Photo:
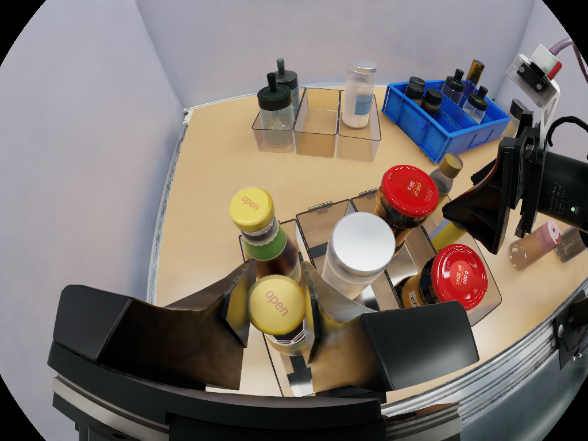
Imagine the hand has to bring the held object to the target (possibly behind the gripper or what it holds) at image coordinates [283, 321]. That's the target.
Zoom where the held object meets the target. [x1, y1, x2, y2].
[230, 250, 340, 360]
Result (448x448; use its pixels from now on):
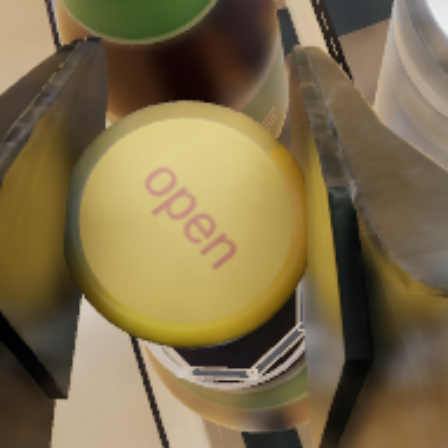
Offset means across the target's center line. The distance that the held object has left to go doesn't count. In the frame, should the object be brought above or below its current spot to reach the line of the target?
Below
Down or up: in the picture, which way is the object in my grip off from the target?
up
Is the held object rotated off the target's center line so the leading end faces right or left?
Left
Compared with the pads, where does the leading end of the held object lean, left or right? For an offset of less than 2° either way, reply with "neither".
neither
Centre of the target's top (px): (217, 292)
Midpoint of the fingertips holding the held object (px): (194, 38)
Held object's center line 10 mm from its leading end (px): (186, 223)
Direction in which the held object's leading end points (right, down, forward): [-0.03, 0.49, 0.87]
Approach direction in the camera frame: [0.06, 0.48, 0.87]
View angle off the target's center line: 7°
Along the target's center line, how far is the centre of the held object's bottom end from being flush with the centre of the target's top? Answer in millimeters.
Unclear from nearly end-on: probably 0 to 13 mm. A side view would help.
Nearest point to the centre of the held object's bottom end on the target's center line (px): (215, 291)
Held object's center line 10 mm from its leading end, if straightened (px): (179, 223)
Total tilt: 5°
